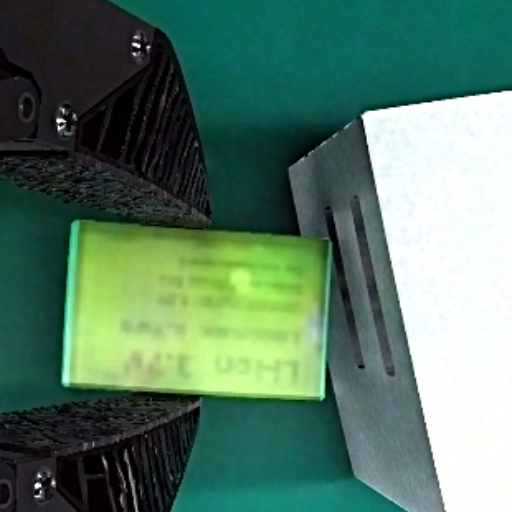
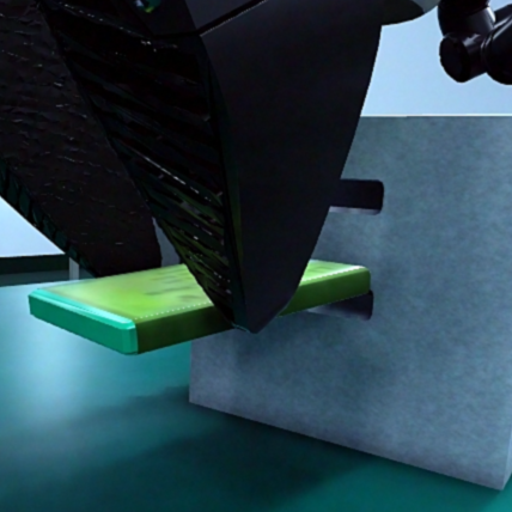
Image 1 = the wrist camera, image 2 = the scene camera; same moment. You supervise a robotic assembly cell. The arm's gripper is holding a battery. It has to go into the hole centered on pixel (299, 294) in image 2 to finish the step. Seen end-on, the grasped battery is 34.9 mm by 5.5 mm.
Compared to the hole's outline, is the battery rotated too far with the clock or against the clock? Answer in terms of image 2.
against

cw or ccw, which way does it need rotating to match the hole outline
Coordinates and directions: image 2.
cw

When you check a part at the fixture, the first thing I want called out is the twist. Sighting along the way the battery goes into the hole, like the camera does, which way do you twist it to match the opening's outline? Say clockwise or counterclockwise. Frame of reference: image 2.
clockwise

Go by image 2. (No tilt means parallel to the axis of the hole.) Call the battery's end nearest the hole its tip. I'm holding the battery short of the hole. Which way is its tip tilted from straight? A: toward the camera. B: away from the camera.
A

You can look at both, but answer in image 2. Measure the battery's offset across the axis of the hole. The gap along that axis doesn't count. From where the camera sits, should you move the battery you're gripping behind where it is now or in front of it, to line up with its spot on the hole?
Behind

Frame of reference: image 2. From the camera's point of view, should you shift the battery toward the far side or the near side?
The far side

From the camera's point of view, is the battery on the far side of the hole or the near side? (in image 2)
The near side

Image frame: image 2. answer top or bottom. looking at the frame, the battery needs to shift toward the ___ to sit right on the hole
bottom

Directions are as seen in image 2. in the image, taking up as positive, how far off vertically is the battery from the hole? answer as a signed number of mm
+4.8 mm
